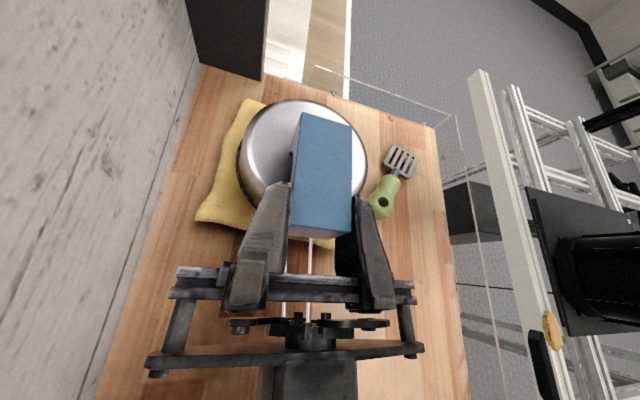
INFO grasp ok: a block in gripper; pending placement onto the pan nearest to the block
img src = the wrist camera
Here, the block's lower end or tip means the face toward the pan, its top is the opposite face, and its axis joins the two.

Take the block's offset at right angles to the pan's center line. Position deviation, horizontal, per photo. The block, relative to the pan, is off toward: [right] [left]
Left

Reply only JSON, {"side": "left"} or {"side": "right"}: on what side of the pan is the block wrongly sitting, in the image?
{"side": "left"}

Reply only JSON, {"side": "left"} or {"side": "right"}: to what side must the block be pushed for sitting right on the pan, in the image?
{"side": "right"}

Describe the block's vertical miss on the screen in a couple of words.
Too far down

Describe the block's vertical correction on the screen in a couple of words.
Move it up

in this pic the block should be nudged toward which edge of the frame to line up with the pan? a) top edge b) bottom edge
a
